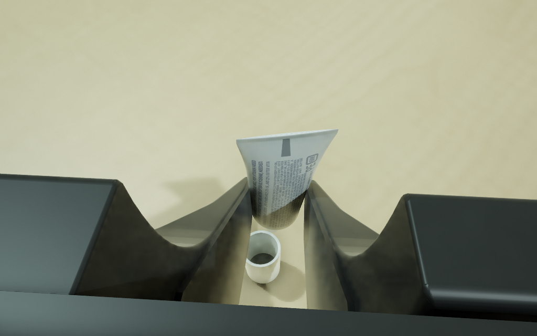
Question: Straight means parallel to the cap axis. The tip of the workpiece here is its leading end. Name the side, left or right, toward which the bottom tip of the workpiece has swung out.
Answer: left
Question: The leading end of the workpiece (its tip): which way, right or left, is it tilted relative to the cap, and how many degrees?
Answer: Left, 4°
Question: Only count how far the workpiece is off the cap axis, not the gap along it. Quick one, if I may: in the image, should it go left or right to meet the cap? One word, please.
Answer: left
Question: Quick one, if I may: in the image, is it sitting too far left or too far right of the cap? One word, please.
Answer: right
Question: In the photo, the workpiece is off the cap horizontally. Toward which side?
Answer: The right side
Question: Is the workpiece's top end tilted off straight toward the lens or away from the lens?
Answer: Toward the lens, 8 degrees.
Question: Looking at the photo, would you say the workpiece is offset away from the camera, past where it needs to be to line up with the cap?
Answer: Yes
